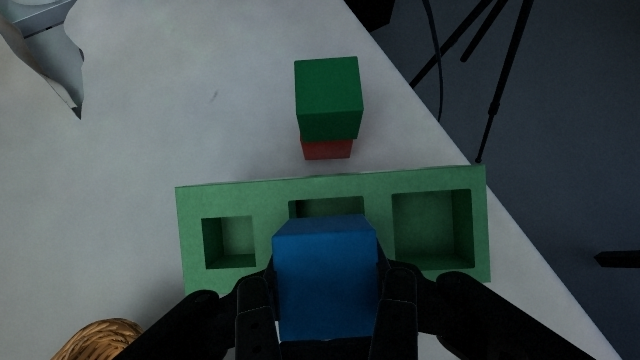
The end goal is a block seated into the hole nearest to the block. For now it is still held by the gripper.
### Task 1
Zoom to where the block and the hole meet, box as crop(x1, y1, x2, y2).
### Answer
crop(220, 160, 420, 360)
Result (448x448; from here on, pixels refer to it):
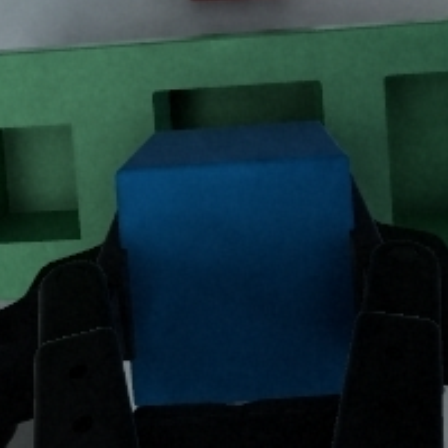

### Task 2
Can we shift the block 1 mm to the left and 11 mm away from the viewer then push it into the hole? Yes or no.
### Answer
No. That move goes the wrong way. Move the block 1 mm to the left and 11 mm toward the viewer. Then slide it straight in.
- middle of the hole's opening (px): (242, 172)
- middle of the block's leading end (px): (242, 211)
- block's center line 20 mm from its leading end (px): (241, 235)
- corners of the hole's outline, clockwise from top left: (151, 91), (321, 79), (333, 254), (165, 262)
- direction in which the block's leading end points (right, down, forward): [0.04, -0.02, 1.00]

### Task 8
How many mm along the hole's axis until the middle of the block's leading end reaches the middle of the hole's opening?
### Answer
Unclear from nearly end-on: about 0 to 9 mm. A look from the side would help.
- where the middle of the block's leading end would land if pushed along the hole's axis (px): (242, 208)
